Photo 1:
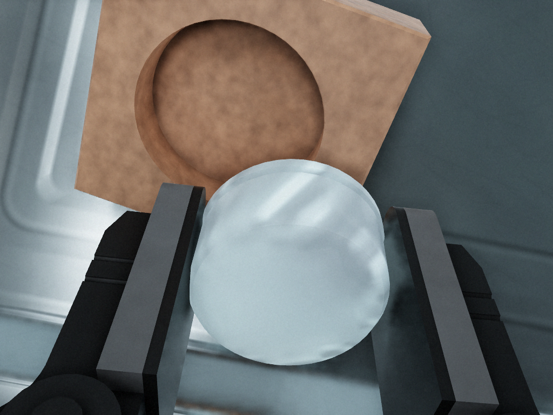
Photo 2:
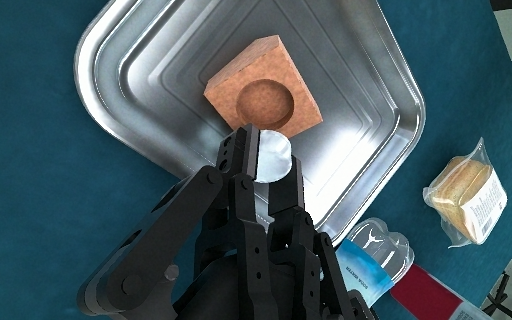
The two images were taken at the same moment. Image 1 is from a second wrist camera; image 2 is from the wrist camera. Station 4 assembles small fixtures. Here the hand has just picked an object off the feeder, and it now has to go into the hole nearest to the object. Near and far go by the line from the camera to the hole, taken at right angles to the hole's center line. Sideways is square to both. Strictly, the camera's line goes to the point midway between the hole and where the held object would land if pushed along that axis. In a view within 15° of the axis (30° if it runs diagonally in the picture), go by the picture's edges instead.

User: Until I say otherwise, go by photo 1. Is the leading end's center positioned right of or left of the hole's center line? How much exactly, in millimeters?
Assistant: Right, 18.8 mm
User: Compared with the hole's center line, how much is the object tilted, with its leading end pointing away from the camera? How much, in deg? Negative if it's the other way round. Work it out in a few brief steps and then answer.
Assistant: Leading end at (290, 235)
10 mm back along its center line: (291, 273)
If it were straight, that would be at (284, 267)
The difference has a component of 3.4 px away from the camera
At about 5.13 px/mm, that's 3.4 / 5.13 = 0.7 mm
Its rear end leans asin(0.7 / 10) = 4° that way, so its leading end points toward the camera
So: -4
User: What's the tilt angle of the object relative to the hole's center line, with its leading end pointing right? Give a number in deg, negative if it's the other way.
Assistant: -9
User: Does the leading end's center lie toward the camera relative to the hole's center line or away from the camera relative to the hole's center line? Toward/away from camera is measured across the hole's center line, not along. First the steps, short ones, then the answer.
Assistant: Photo 1: leading end at (290, 235), hole at (227, 119)
Photo 2: leading end at (265, 148), hole at (264, 107)
Let g be the gap along the axis, d the offset away from photo 1's camera, and s the offset to the right in photo 1
s ≈ 18.8 mm
In photo 1 it looks 10.3 mm out along the axis: 0.38 g + 0.9 d - 0.22 s = 10.3
In photo 2 it looks 0.0 mm across the axis (right is positive): -0.88 d + 0.48 s = 0.0
Solving: g = 13.7 mm, d = 10.3 mm
So: Away
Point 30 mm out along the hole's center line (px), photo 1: (181, 187)
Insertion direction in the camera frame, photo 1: [0.13, -0.46, 0.88]
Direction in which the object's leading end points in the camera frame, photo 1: [0.02, -0.56, 0.83]
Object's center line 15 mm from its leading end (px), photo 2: (265, 166)
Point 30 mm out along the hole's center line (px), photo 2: (265, 134)
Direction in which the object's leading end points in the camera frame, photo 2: [0.00, -0.75, 0.66]
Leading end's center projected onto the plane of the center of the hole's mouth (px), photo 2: (265, 135)
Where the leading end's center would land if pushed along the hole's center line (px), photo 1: (298, 200)
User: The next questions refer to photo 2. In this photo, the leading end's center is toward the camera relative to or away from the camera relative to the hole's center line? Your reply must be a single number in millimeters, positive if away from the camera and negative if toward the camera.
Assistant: 21.4
